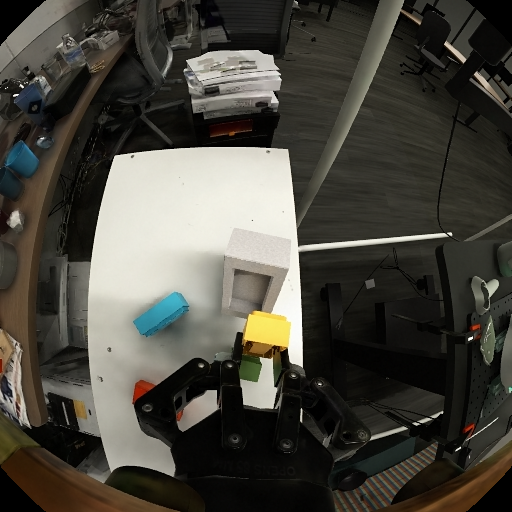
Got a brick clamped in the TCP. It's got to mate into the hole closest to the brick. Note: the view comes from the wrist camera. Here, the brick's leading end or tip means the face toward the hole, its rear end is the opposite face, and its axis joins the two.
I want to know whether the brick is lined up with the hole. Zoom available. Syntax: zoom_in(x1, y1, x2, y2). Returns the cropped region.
zoom_in(180, 240, 330, 390)
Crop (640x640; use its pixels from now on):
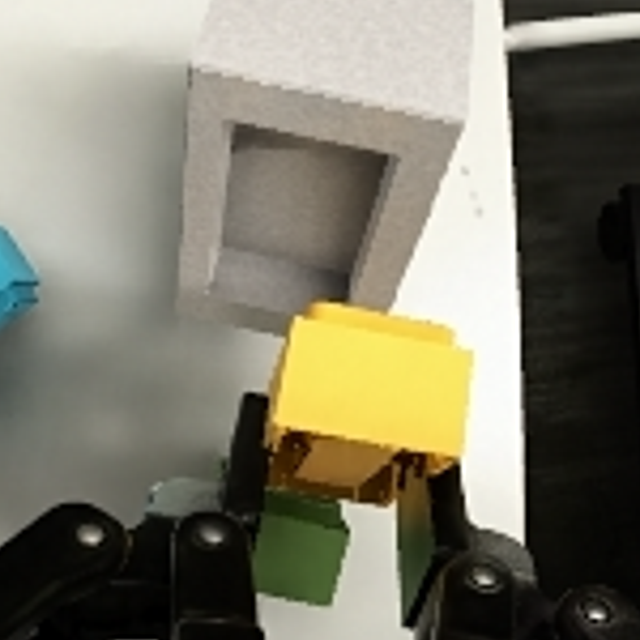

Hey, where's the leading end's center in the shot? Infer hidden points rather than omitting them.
(357,359)

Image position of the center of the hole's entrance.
(291,236)

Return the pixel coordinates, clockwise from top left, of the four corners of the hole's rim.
(223,118), (400,156), (343,325), (206,296)

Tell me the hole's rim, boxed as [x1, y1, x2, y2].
[206, 118, 400, 325]

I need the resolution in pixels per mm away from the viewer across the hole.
2.7

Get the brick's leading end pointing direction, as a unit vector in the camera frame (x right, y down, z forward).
[0.16, -0.81, 0.56]

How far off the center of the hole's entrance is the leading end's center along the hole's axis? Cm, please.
2.03 cm

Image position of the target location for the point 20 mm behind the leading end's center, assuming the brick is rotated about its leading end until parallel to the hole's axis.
(343,449)

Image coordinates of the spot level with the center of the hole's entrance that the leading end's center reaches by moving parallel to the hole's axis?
(370,275)

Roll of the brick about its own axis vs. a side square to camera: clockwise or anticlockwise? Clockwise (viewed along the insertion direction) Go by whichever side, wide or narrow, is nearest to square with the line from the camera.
clockwise

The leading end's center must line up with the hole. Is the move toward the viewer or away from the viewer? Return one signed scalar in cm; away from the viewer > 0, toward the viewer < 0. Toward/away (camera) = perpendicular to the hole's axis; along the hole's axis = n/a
-0.96

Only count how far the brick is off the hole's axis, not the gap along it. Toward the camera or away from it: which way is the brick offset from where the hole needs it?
Away

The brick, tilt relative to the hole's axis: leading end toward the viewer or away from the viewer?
toward

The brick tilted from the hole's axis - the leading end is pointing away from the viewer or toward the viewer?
toward
